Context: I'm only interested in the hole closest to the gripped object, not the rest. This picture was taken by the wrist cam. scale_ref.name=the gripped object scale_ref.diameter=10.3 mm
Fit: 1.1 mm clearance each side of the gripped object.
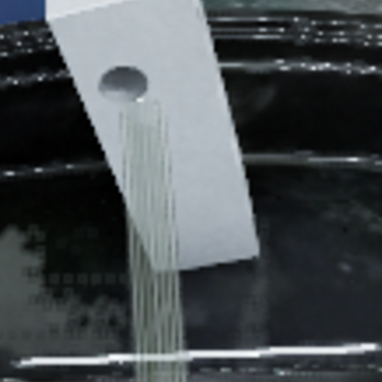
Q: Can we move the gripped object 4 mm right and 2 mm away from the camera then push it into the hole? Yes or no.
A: No. That move goes the wrong way. Shift the gripped object 4 mm left and 2 mm away from the camera. Then guide it straight in.
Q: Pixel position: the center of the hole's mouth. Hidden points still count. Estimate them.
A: (123, 85)
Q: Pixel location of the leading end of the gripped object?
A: (142, 110)
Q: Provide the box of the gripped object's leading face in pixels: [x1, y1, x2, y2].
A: [120, 94, 164, 126]
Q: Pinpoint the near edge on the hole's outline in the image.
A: (121, 66)
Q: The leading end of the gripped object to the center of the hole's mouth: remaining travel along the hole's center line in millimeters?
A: 14 mm
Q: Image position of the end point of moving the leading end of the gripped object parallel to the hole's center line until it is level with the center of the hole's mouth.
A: (139, 78)
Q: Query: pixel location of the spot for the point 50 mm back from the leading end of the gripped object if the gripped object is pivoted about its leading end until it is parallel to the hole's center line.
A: (156, 262)
